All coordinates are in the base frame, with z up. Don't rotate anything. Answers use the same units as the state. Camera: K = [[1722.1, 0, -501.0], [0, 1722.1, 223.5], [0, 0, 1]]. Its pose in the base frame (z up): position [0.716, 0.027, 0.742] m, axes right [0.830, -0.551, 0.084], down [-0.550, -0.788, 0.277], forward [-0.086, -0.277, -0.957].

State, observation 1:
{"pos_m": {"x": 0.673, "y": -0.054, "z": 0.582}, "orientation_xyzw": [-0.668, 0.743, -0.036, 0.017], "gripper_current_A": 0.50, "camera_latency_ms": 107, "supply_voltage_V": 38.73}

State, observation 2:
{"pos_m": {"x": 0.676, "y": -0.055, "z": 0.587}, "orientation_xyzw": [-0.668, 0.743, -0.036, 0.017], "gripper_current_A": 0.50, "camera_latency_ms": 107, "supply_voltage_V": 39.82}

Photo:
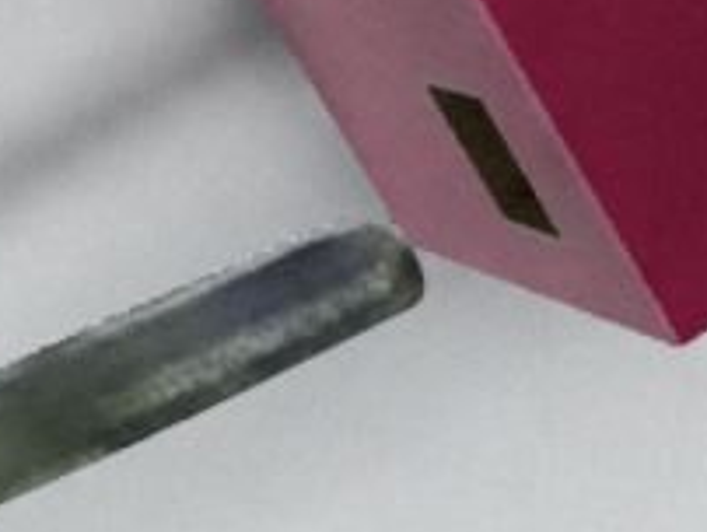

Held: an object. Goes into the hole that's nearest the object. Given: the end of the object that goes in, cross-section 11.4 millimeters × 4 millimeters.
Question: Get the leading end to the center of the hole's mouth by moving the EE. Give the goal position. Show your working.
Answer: Now at {"x": 0.676, "y": -0.055, "z": 0.587}
Move by {"x": 0.010, "y": 0.005, "z": 0.002}
x: 0.676 + 0.010 = 0.686
y: -0.055 + 0.005 = -0.050
z: 0.587 + 0.002 = 0.589
Final answer: {"x": 0.686, "y": -0.050, "z": 0.589}
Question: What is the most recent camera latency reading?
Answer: 107 ms
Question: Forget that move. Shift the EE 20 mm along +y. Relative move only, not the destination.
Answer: {"x": 0.000, "y": 0.020, "z": 0.000}
